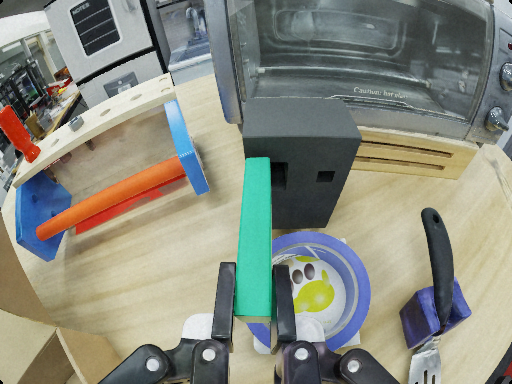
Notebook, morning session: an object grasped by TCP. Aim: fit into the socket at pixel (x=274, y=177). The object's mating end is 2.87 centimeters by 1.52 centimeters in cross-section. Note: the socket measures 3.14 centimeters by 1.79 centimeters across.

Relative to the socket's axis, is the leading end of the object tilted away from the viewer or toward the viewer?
Away
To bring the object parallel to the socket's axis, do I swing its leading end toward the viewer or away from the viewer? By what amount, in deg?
Toward, 3.2°
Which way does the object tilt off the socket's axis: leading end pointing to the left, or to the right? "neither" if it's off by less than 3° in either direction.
neither
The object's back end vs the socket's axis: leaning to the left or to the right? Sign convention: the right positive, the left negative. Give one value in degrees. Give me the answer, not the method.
-0.6
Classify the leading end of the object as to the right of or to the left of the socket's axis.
Left
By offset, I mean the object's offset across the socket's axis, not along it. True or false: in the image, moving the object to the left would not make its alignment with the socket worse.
False
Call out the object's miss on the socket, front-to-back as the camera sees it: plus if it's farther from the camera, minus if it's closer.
-12.0 mm
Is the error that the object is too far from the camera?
No
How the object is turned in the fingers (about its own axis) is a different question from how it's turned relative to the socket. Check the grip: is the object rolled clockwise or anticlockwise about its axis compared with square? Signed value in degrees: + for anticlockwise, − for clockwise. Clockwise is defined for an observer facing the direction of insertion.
8.5
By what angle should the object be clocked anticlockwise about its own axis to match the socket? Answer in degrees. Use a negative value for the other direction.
-1.6
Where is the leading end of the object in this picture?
(259, 173)
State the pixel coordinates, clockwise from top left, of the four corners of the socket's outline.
(261, 162), (288, 162), (286, 190), (263, 190)
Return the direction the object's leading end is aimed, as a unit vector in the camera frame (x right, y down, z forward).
[0.03, -0.77, 0.64]
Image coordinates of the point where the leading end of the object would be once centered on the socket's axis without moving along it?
(275, 184)
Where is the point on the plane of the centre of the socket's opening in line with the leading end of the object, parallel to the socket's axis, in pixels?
(259, 166)
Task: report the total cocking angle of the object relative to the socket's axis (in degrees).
3.3°
